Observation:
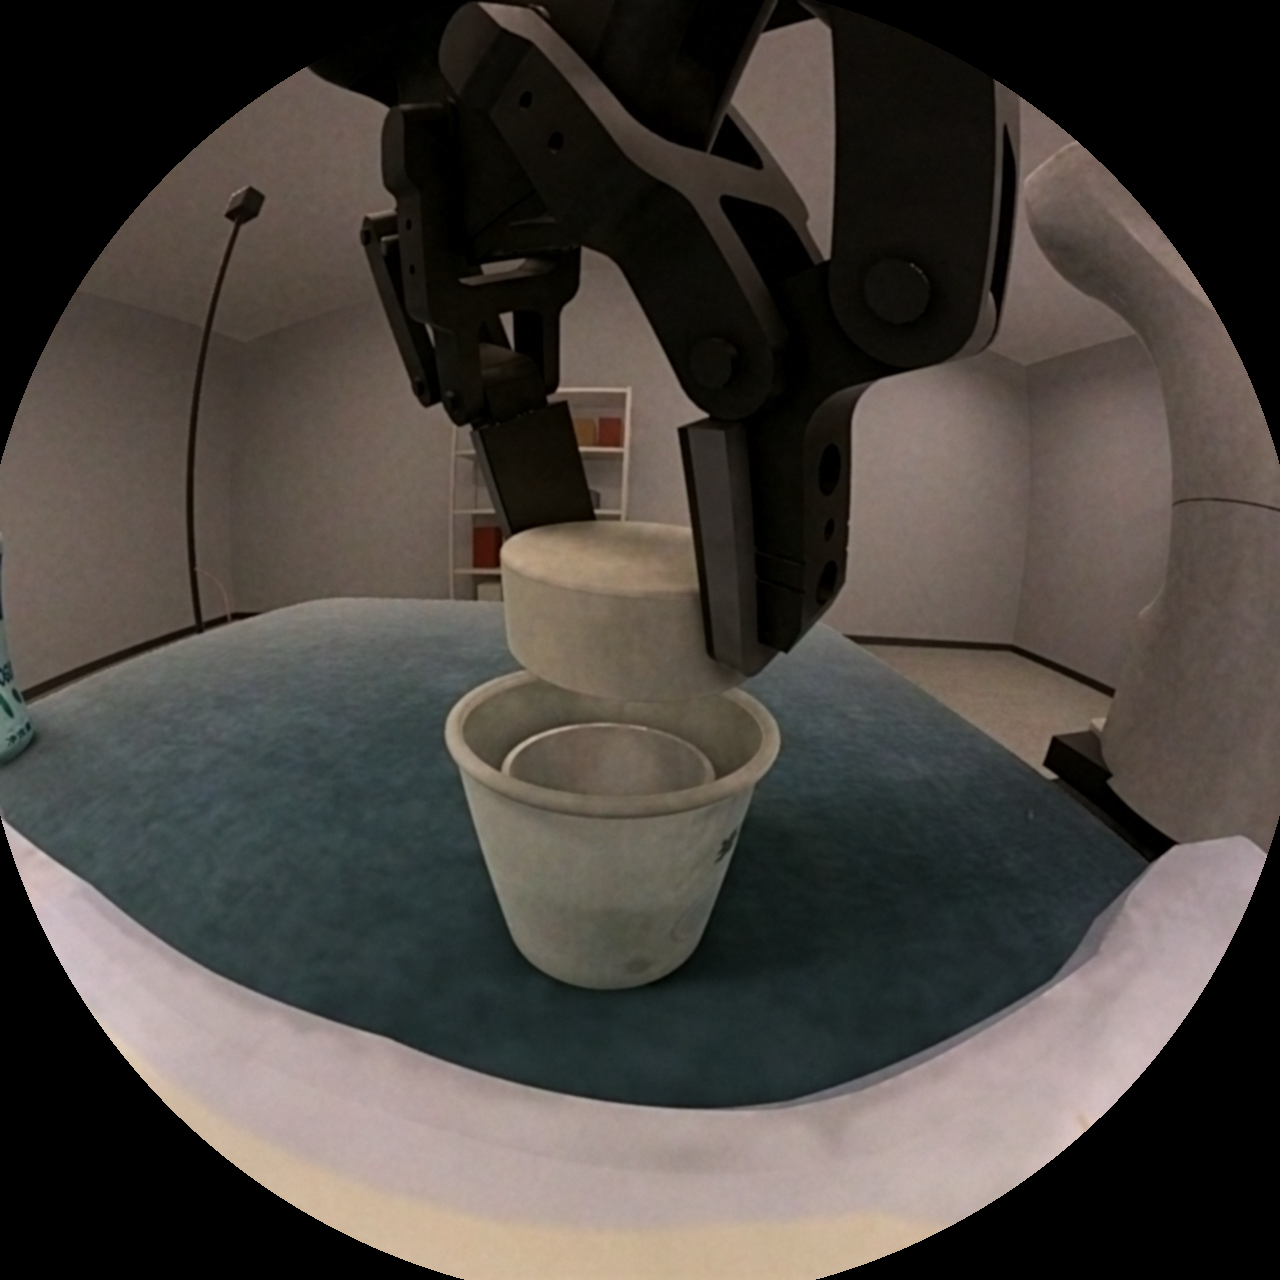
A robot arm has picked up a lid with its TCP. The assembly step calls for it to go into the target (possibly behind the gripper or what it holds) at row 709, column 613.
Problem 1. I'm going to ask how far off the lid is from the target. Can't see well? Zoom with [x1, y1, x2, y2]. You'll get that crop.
[310, 380, 1020, 1090]
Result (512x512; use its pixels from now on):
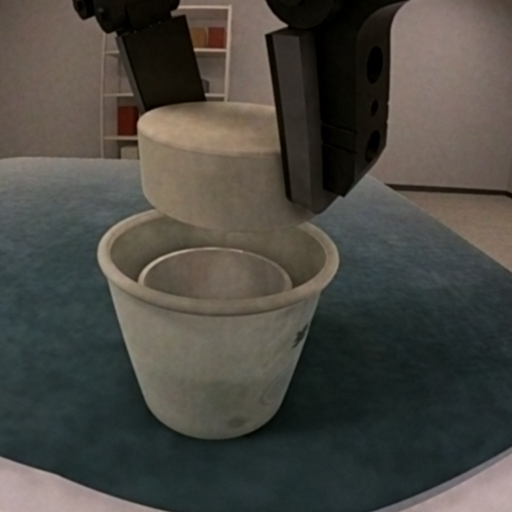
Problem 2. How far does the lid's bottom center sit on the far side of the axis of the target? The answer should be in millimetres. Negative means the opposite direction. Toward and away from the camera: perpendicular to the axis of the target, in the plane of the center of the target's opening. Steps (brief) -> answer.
Bottom at (235, 183), target at (218, 237)
Gap along the axis ≈ 17.6 mm
Pushed straight in, it lands at (233, 239)
Its miss has a component of 1.4 px nearer to the camera
Scale that way ≈ 1.29 px/mm
Offset = 1.4 / 1.29 = 1.1 mm
So: -1.1
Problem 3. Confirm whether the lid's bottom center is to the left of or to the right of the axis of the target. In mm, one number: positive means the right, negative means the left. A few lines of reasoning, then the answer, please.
Bottom at (235, 183), target at (218, 237)
Gap along the axis ≈ 17.6 mm
Pushed straight in, it lands at (233, 239)
Its miss has a component of 14.5 px to the right
Scale that way ≈ 3.27 px/mm
Offset = 14.5 / 3.27 = 4.4 mm
So: +4.4
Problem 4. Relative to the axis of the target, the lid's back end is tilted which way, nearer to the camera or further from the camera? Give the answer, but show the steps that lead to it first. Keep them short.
Bottom at (235, 183)
10 mm back along its center line: (237, 150)
If it were straight, that would be at (236, 149)
The difference has a component of 0.9 px nearer to the camera
At about 0.49 px/mm, that's 0.9 / 0.49 = 1.8 mm
Its back end leans asin(1.8 / 10) = 10° that way, so its bottom points further from the camera
So: nearer
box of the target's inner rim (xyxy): [107, 205, 327, 299]
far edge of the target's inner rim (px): (221, 205)
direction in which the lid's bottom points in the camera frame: [-0.07, 0.91, 0.41]
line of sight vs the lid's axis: 66°
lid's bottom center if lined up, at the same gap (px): (220, 182)
